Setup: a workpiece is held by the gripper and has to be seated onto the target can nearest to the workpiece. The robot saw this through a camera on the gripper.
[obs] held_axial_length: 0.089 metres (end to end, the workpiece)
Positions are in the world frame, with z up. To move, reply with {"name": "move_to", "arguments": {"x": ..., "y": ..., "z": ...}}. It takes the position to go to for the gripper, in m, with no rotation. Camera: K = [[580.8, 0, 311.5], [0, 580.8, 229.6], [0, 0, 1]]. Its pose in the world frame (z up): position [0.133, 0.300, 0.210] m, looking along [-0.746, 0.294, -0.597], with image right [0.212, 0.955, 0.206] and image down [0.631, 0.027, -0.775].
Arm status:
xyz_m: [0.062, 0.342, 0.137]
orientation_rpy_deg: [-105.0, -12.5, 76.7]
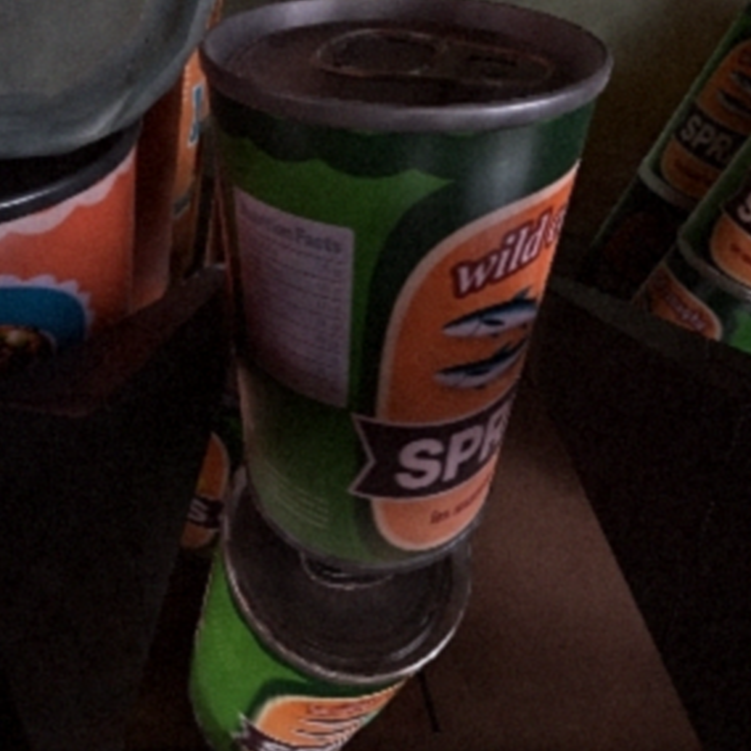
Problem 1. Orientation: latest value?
[-105.0, -12.5, 76.7]
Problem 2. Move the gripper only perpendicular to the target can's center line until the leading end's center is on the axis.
{"name": "move_to", "arguments": {"x": 0.074, "y": 0.337, "z": 0.137}}
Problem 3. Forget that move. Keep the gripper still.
{"name": "move_to", "arguments": {"x": 0.062, "y": 0.342, "z": 0.137}}
